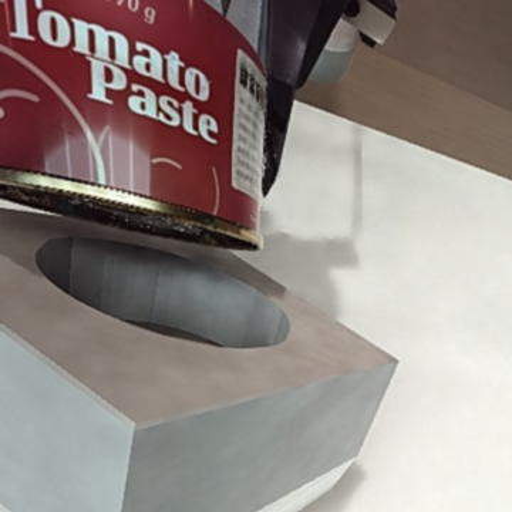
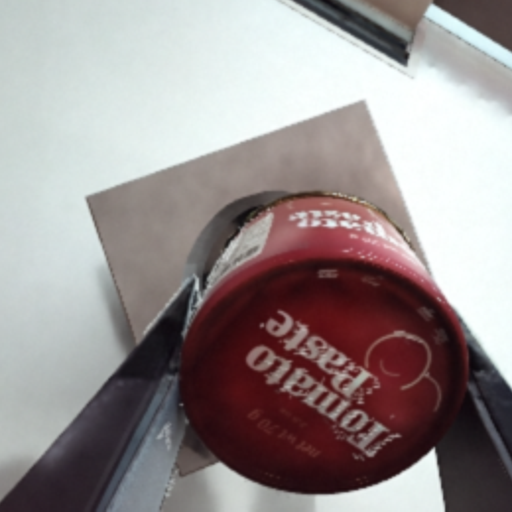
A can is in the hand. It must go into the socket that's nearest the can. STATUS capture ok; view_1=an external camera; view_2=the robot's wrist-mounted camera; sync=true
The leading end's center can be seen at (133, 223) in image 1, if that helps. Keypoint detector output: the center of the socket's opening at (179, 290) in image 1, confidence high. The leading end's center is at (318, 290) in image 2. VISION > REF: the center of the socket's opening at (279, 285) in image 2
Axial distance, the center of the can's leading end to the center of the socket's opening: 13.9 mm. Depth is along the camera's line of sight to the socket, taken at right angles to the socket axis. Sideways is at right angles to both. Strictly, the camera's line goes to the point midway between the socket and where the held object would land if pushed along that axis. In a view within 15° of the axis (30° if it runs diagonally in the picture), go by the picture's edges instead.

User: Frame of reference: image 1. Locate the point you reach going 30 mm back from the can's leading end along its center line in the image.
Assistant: (130, 68)
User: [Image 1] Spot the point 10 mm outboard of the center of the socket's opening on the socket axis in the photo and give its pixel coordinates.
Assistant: (186, 253)
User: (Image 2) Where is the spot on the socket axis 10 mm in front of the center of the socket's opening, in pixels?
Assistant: (276, 287)
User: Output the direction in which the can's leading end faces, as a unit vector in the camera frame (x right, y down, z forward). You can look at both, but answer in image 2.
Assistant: [-0.05, -0.30, 0.95]
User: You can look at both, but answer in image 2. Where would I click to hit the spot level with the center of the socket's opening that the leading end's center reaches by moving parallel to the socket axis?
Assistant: (317, 286)
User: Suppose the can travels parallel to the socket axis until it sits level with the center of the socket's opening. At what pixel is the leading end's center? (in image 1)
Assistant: (126, 281)
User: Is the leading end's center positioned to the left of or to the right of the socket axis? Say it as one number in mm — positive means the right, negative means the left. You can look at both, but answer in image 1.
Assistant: -11
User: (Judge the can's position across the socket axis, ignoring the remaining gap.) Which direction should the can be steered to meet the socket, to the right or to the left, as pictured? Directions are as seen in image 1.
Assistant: It should be steered to the right.
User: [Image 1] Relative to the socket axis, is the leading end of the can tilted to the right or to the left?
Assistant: Right
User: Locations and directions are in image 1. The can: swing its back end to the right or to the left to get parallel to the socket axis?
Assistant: Right
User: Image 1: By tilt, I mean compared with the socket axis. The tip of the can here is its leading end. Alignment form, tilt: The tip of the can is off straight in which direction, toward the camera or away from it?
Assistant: The tip is off straight by 21° toward the camera.
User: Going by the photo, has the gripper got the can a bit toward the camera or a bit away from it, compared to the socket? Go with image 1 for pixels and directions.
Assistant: A bit toward the camera, 3 mm.
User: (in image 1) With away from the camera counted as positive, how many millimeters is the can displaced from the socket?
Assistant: -3 mm
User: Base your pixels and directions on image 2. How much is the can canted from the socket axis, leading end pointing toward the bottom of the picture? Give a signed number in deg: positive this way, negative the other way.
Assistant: -22
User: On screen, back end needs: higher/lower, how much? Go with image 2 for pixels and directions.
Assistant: Higher, 22°
